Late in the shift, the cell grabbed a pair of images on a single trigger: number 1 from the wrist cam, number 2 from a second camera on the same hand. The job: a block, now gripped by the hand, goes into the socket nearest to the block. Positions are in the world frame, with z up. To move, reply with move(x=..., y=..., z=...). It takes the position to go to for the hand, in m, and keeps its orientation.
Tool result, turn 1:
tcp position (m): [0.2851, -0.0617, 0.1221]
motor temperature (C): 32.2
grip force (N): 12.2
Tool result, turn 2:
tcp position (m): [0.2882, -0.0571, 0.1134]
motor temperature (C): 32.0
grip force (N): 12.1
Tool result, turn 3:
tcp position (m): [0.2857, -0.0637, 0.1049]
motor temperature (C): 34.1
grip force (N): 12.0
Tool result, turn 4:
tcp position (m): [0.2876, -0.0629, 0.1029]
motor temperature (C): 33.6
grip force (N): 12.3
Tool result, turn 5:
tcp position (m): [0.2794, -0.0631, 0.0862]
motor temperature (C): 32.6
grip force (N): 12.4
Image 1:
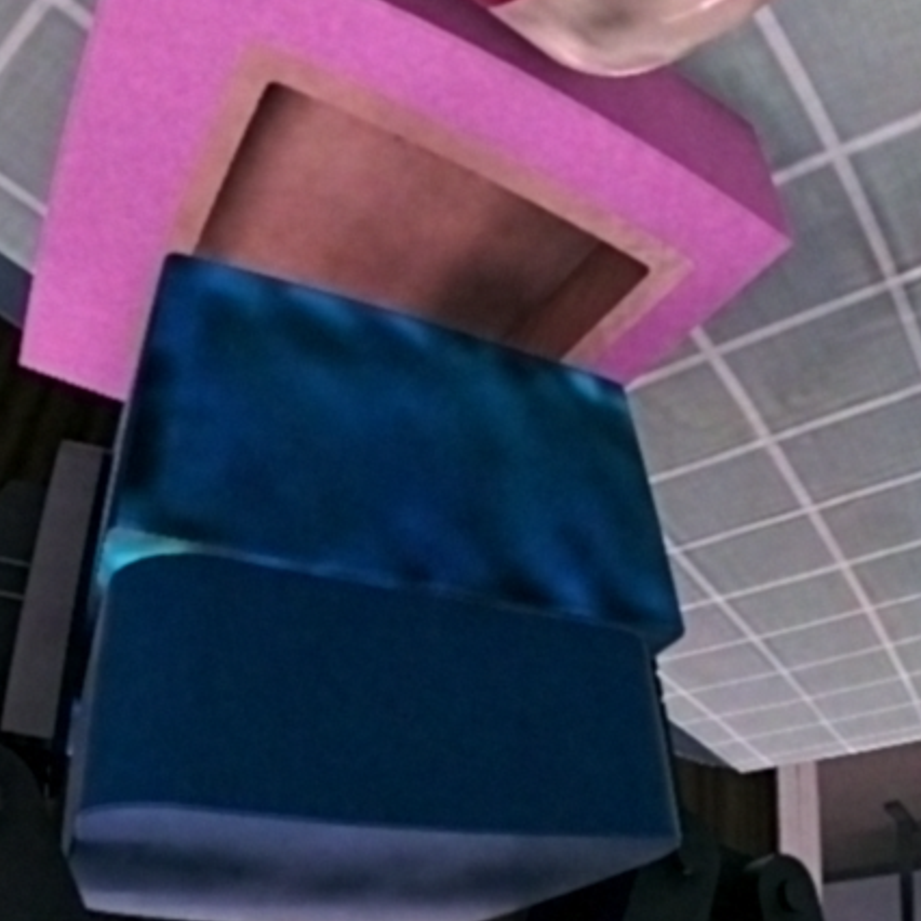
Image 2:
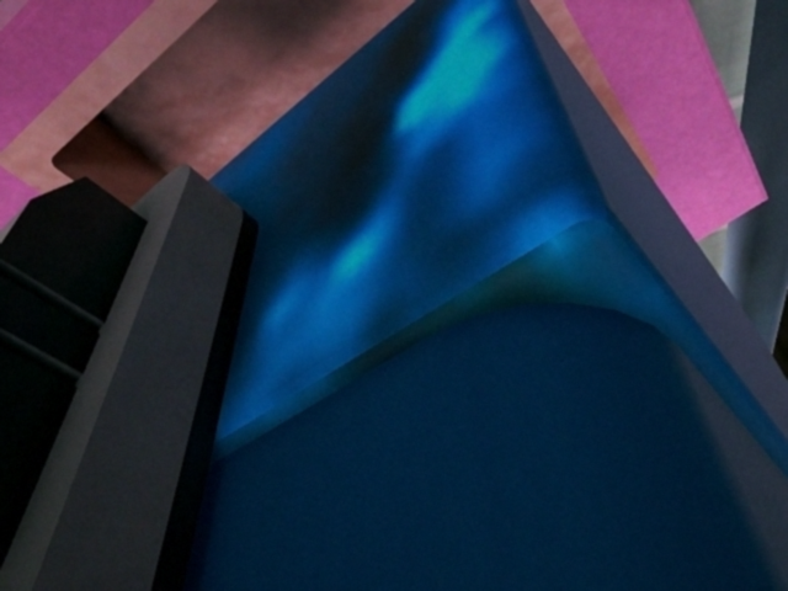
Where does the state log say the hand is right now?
[0.2794, -0.0631, 0.0862]
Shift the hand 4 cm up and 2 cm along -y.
move(x=0.2794, y=-0.0831, z=0.1262)
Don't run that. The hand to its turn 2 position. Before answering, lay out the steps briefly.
Now at [0.2794, -0.0631, 0.0862]
Move by [0.0088, 0.0060, 0.0272]
x: 0.2794 + 0.0088 = 0.2882
y: -0.0631 + 0.0060 = -0.0571
z: 0.0862 + 0.0272 = 0.1134
Answer: move(x=0.2882, y=-0.0571, z=0.1134)
